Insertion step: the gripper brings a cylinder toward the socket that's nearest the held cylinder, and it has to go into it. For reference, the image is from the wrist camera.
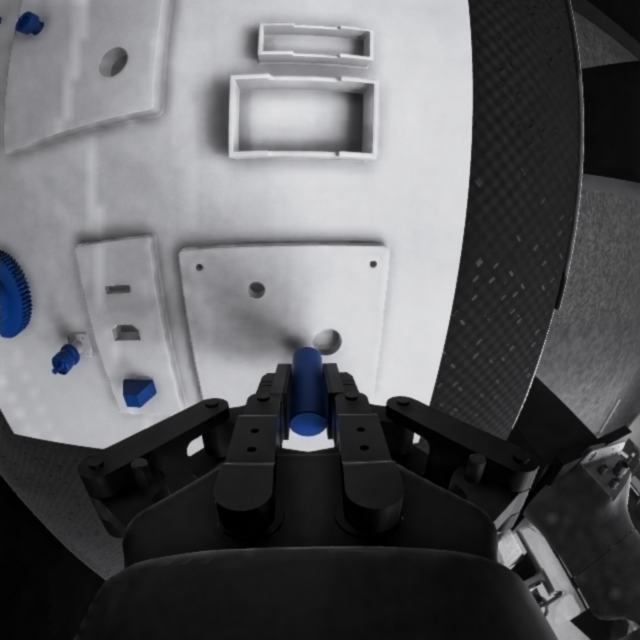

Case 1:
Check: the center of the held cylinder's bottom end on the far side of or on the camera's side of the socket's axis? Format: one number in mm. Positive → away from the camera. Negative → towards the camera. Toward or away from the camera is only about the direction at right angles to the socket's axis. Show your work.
Leading end at [307, 358], socket at [326, 342]
Gap along the axis ≈ 8.9 mm
Pushed straight in, it lands at [305, 350]
Its miss has a component of 3.5 px away from the camera
Scale that way ≈ 1.52 px/mm
Offset = 3.5 / 1.52 = 2.3 mm
Final answer: 2.3

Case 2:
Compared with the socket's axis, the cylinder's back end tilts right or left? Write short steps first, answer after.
Leading end at [307, 358]
30 mm back along its center line: [307, 395]
If it were straight, that would be at [312, 392]
The difference has a component of 5.5 px left
At about 2.13 px/mm, that's 5.5 / 2.13 = 2.6 mm
Its back end leans asin(2.6 / 30) = 5° that way, so its leading end points right
Final answer: Left
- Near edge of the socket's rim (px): [323, 329]
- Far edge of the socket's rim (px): [329, 355]
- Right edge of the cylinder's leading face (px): [321, 356]
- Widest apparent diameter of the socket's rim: 30 px
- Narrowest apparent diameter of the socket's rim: 26 px
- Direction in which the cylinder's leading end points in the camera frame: [-0.04, -0.48, 0.88]
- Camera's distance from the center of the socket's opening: 18.1 cm
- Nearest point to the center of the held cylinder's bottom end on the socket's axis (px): [328, 350]
